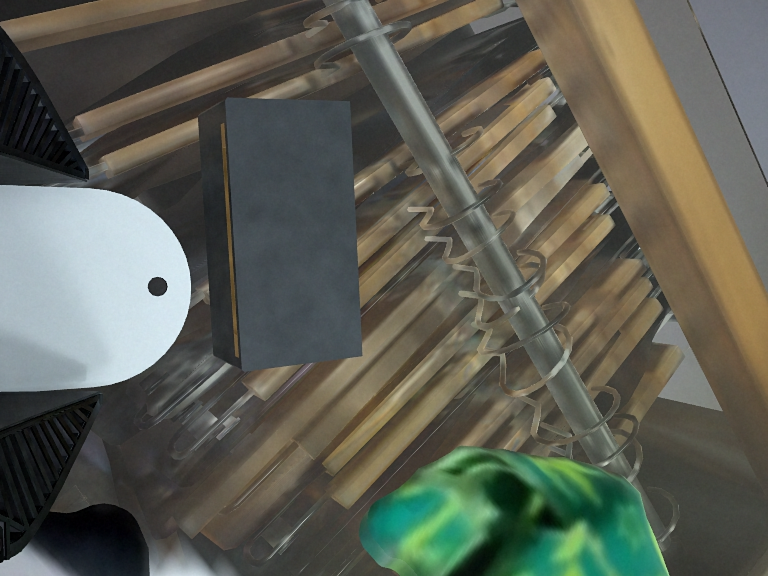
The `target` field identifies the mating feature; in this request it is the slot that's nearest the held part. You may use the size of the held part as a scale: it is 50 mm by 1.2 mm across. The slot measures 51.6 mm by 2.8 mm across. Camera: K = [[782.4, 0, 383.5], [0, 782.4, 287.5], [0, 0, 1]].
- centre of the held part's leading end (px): [190, 286]
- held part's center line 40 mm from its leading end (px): [26, 288]
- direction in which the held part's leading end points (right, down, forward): [0.88, -0.02, 0.47]
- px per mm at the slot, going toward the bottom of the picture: 3.6
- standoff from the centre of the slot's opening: 12.3 mm
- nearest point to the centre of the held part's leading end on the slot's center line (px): [185, 244]
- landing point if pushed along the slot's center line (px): [235, 282]
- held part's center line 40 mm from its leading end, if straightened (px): [26, 298]

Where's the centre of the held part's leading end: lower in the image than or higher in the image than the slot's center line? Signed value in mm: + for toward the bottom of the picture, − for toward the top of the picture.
11.3

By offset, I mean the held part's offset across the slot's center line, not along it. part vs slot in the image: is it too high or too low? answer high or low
low

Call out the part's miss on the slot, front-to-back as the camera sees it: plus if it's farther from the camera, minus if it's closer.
-2.6 mm

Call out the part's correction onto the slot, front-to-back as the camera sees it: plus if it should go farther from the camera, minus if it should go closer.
+2.6 mm

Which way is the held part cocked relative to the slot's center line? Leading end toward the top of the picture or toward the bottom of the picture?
down

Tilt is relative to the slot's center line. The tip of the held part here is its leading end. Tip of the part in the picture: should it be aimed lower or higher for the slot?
higher

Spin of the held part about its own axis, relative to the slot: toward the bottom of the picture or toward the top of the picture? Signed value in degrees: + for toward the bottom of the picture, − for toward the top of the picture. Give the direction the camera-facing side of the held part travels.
-4

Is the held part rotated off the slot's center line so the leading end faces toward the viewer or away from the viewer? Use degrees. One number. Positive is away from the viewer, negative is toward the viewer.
1
